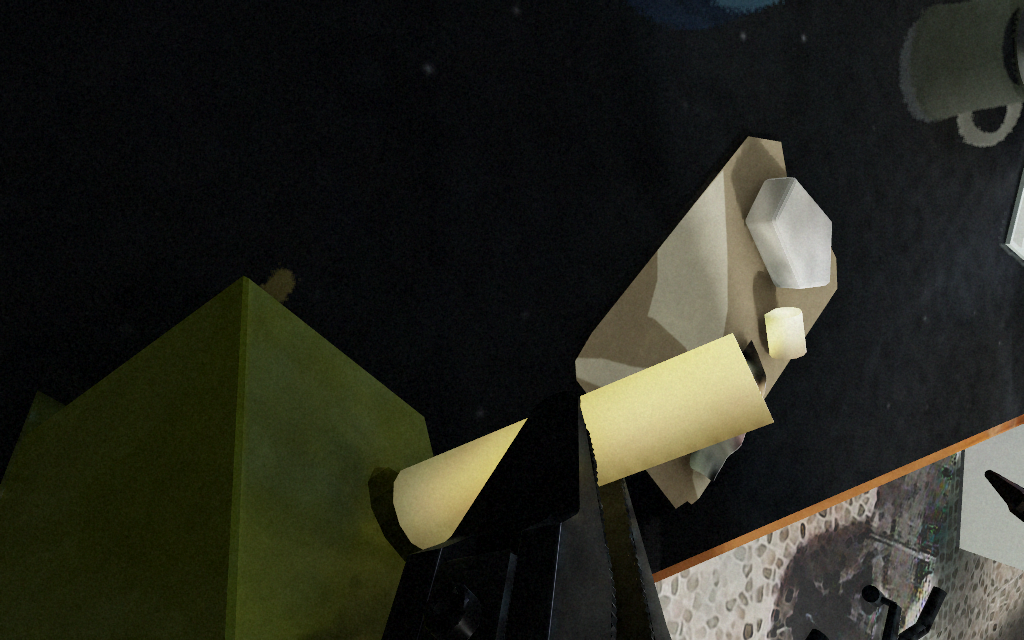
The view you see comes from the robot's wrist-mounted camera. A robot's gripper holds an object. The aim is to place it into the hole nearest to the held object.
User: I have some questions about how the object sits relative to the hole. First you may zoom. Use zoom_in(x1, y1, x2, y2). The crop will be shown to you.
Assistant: zoom_in(210, 200, 650, 640)
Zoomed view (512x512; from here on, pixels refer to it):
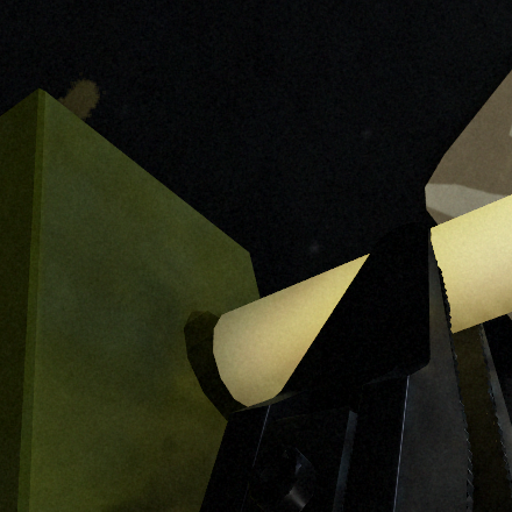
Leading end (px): x=241, y=359
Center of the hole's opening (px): x=227, y=368
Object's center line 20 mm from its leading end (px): x=362, y=312
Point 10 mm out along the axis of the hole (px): x=282, y=333
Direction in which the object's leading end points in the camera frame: [-0.87, 0.41, 0.29]
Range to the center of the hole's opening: 11.8 cm
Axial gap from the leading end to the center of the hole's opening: 3 mm
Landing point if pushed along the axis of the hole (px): x=226, y=368
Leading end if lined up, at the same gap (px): x=242, y=358
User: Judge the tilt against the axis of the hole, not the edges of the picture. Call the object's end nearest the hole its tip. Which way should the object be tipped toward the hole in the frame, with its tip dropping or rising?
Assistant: dropping
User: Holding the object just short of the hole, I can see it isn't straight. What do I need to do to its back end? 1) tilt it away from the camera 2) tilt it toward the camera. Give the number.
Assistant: 1
